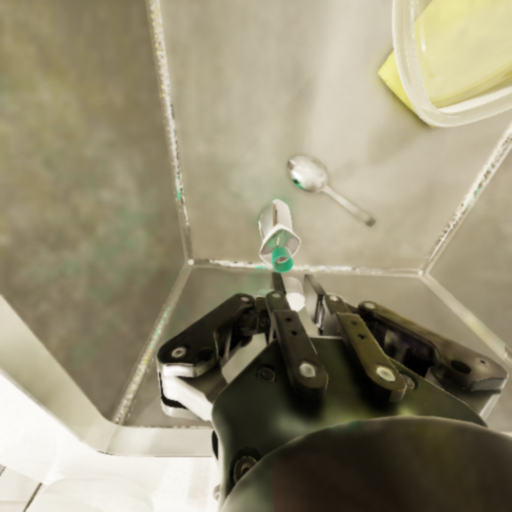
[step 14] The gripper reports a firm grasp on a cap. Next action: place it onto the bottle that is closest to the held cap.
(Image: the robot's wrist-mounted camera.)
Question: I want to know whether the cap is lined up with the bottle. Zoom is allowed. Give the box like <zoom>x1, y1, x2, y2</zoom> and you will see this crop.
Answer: <zoom>250, 220, 350, 320</zoom>
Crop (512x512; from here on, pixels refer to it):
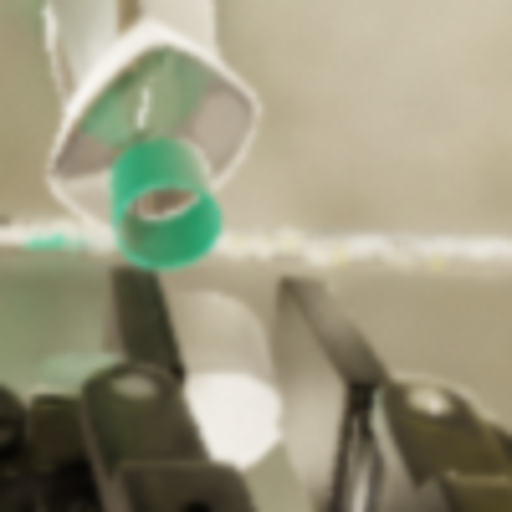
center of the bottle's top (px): [167, 227]
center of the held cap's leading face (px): [192, 345]
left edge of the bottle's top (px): [114, 236]
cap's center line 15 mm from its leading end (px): [207, 412]
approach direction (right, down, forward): [-0.01, -0.56, 0.83]
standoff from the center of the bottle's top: 29 mm
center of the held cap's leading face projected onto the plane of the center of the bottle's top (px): [171, 239]
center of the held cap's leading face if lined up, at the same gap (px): [187, 332]
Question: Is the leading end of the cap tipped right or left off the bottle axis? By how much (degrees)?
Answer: left, 1 degree
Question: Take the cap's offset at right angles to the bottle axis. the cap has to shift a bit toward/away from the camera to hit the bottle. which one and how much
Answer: toward, 3 mm
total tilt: 2 degrees
